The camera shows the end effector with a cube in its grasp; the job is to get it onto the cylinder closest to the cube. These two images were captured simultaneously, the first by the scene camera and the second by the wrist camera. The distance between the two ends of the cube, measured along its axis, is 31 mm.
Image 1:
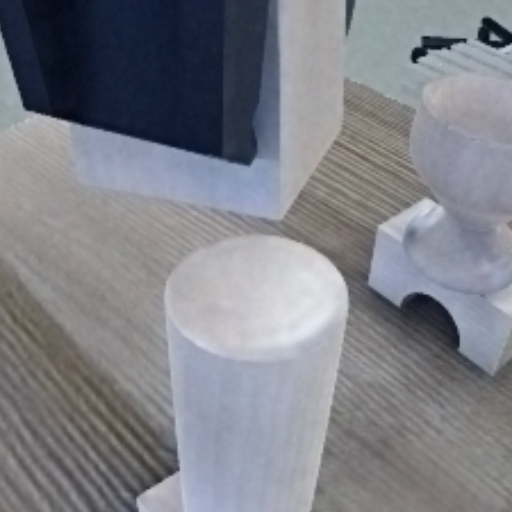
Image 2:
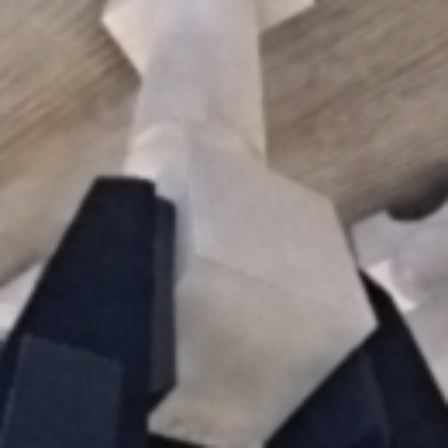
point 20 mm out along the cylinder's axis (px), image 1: [260, 187]
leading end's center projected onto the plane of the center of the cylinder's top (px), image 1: [219, 271]
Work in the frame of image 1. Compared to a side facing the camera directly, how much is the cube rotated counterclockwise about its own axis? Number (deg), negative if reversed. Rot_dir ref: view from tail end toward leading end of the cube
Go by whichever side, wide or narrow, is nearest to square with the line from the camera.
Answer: -25
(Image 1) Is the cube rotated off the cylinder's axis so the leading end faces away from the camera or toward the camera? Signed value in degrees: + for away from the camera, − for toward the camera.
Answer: -5
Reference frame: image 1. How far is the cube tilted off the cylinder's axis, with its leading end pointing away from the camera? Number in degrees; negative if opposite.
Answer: -5
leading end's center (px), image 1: [218, 153]
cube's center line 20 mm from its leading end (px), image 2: [227, 307]
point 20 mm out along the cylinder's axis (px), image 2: [190, 241]
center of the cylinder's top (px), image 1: [256, 289]
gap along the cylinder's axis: 22.9 mm
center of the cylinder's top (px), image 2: [195, 179]
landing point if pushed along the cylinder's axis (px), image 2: [219, 157]
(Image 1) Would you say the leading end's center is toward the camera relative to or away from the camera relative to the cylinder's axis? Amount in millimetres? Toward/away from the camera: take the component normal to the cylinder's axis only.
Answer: 4.2 mm away
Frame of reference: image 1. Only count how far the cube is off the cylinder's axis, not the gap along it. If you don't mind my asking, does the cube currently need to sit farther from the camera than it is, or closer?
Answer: closer
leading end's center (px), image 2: [217, 228]
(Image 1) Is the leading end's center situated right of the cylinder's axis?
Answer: no
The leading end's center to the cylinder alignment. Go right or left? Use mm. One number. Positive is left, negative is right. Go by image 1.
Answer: -6.1
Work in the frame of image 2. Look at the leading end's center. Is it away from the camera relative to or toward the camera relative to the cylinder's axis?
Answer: toward
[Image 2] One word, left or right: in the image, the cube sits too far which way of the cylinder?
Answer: right
